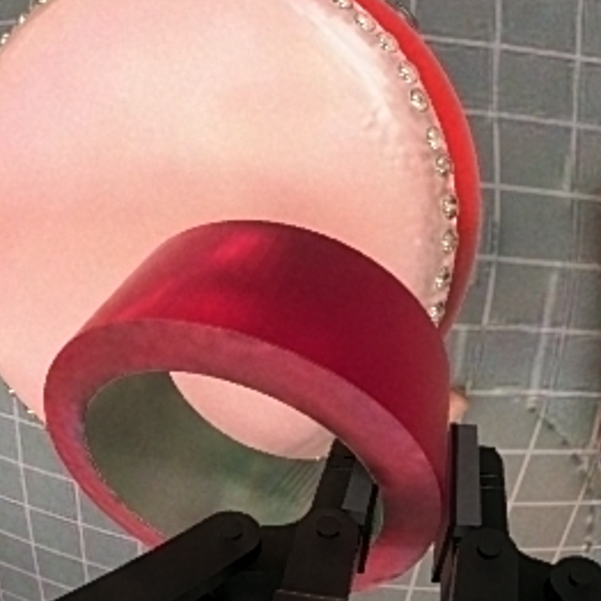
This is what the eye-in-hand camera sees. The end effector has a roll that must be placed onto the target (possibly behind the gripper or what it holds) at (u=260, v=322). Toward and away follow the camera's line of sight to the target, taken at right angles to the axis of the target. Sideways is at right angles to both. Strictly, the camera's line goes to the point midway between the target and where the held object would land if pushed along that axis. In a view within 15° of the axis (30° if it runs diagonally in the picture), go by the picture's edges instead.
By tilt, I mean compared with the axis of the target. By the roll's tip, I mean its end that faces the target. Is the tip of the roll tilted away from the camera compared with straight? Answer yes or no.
no

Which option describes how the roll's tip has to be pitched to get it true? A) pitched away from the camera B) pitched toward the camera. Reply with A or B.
A

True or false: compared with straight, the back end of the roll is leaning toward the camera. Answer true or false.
false

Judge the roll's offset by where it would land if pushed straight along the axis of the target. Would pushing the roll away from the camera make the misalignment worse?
Yes

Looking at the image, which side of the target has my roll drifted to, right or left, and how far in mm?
Right, 13 mm
